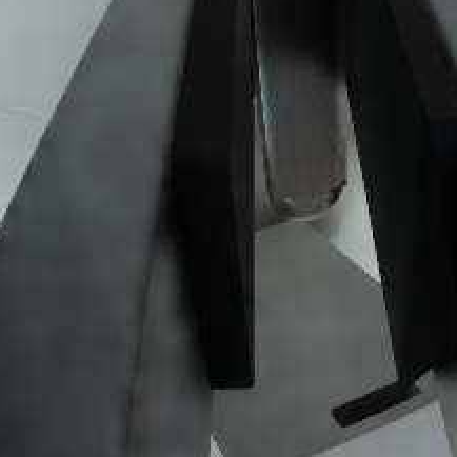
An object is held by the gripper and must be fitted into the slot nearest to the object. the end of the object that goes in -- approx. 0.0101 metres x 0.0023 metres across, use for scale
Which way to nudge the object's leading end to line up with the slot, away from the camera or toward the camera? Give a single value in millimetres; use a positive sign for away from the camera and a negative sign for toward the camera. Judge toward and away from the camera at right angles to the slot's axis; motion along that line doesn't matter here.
-3.0

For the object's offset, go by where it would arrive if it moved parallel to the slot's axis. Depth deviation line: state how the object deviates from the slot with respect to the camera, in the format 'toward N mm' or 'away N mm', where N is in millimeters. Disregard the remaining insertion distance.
away 3.0 mm

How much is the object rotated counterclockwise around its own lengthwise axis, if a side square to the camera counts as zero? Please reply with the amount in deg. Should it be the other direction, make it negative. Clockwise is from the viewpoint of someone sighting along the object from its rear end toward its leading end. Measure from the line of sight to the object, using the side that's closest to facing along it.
15

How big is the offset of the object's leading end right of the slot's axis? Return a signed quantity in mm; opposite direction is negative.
-4.9

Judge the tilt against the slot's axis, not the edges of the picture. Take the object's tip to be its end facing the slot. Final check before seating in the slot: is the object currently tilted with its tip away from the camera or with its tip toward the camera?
It is tilted with its tip 9° away from the camera.

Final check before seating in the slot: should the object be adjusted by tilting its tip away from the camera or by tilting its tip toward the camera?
It should be adjusted by tilting its tip 9° toward the camera.

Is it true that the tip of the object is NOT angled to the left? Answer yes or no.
no

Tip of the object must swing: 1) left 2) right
2

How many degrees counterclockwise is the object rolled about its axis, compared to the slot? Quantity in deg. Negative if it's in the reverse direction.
-8

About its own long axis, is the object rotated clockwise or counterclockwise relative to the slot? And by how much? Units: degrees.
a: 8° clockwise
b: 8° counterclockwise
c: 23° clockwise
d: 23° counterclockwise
a
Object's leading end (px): [308, 219]
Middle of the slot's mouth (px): [375, 402]
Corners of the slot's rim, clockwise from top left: [327, 410], [406, 376], [424, 392], [342, 428]
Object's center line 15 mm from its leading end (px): [301, 112]
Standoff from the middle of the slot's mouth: 28.7 mm
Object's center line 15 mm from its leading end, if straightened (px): [290, 105]
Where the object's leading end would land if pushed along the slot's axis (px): [337, 394]
